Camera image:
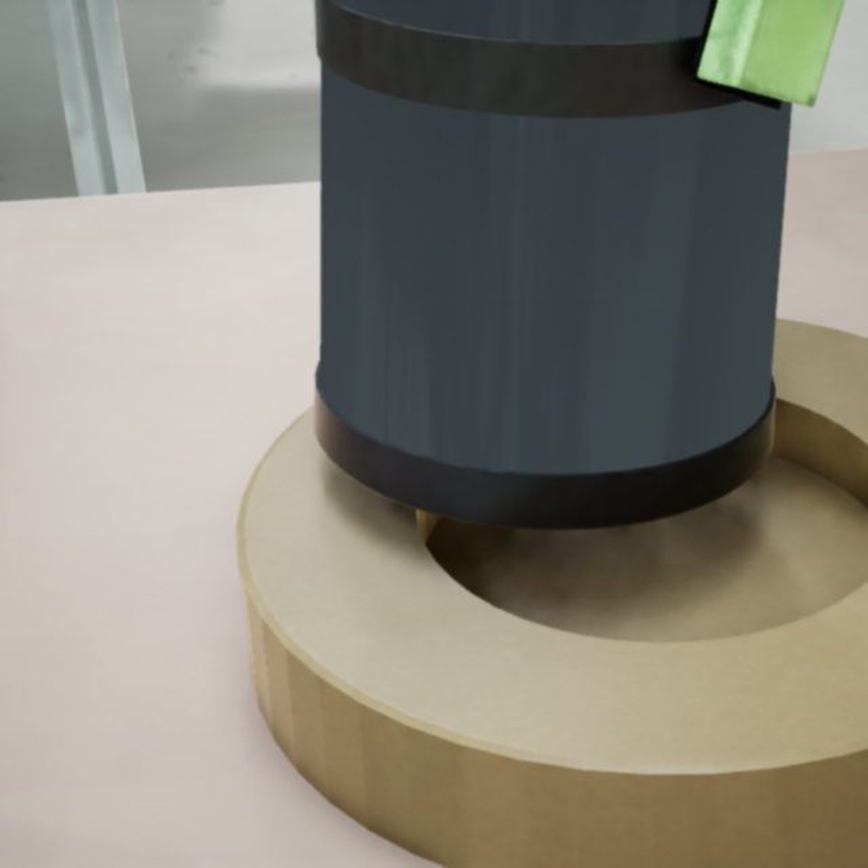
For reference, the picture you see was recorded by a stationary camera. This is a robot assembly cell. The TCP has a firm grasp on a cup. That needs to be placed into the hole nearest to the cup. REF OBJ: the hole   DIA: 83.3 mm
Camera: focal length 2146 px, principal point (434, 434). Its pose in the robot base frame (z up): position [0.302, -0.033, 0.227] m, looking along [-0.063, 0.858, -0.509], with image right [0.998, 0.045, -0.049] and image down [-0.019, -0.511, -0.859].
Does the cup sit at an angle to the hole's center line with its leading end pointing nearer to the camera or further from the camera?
nearer

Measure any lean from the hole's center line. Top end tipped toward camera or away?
away

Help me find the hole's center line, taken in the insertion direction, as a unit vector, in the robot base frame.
[0.00, 0.00, -1.00]

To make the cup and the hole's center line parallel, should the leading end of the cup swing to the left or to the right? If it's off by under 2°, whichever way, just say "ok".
right

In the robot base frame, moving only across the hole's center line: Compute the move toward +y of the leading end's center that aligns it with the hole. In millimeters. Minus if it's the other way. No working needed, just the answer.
-12

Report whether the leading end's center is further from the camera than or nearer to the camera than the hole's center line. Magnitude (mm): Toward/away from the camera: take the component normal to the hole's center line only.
further, 12 mm

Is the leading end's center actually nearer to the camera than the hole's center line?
no

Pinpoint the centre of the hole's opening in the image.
(657, 499)

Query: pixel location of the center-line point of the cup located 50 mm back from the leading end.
(553, 155)

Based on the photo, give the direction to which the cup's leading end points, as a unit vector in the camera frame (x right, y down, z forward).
[-0.01, 0.91, 0.42]

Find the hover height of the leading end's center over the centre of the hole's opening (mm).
8 mm

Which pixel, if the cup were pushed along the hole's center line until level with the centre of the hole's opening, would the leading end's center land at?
(543, 465)

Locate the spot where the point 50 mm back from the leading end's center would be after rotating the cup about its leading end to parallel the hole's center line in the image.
(535, 166)
